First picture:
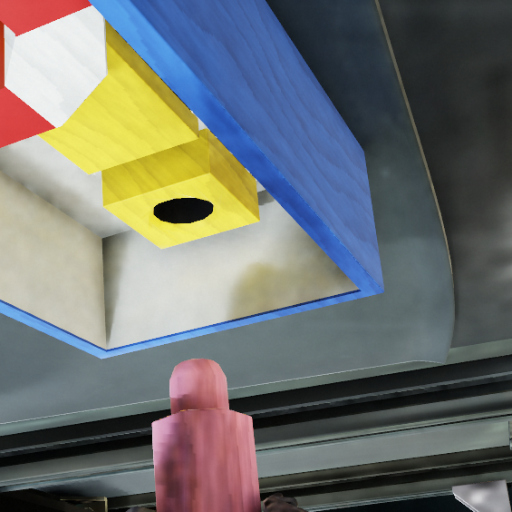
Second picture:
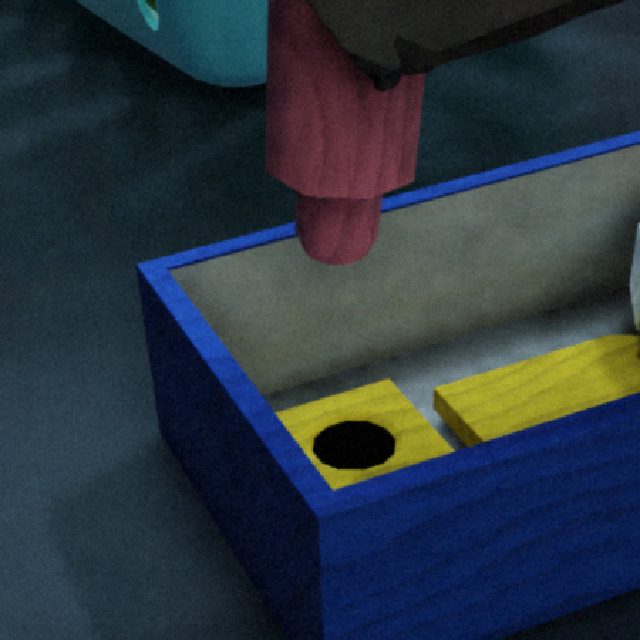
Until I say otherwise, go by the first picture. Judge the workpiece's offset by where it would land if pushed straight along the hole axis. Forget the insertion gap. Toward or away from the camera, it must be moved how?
Toward the camera
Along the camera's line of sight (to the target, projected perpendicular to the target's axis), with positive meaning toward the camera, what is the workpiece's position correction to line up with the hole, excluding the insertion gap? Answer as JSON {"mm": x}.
{"mm": 1.7}
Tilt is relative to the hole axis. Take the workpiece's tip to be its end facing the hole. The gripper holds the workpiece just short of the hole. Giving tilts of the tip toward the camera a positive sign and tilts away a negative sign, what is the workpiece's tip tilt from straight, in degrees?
-5°
